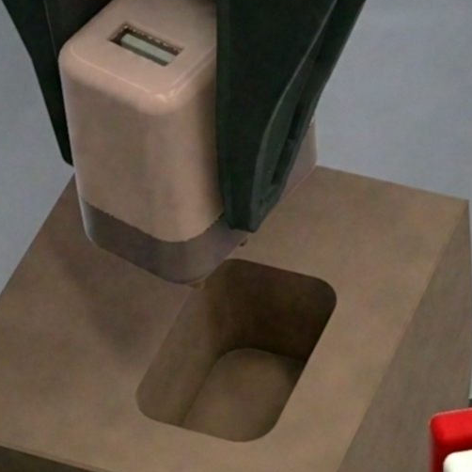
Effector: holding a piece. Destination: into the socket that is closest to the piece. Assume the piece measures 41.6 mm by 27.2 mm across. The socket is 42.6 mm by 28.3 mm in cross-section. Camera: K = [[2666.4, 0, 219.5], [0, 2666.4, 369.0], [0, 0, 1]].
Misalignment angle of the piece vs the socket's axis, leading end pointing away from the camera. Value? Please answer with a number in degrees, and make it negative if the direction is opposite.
-1
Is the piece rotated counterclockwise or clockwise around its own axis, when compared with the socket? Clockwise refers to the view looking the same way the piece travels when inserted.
clockwise
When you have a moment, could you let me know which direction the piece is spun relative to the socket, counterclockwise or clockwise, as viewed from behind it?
Clockwise
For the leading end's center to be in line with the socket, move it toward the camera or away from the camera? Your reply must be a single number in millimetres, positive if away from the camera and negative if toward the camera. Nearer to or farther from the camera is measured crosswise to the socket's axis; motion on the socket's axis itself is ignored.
-2
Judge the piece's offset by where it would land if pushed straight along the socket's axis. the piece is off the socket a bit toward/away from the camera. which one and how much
away, 2 mm
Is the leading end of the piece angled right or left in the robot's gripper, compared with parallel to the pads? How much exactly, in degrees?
right, 1°
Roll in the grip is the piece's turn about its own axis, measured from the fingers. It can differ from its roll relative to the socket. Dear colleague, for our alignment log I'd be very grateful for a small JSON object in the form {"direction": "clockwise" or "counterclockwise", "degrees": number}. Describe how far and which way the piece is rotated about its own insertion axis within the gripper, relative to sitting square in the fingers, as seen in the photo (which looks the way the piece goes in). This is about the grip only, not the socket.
{"direction": "clockwise", "degrees": 9}
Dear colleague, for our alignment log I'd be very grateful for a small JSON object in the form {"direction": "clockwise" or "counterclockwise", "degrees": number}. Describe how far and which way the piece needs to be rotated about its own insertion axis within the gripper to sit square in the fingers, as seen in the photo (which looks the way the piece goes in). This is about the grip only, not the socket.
{"direction": "counterclockwise", "degrees": 9}
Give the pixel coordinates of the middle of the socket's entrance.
(237, 347)
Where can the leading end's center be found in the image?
(212, 262)
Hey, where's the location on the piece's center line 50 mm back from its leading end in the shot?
(184, 61)
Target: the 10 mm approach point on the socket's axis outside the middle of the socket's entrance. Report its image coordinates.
(231, 312)
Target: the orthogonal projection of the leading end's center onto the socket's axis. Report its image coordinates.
(225, 267)
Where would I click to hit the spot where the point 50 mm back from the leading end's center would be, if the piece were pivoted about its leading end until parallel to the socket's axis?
(181, 63)
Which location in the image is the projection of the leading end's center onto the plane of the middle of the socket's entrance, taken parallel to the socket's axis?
(224, 342)
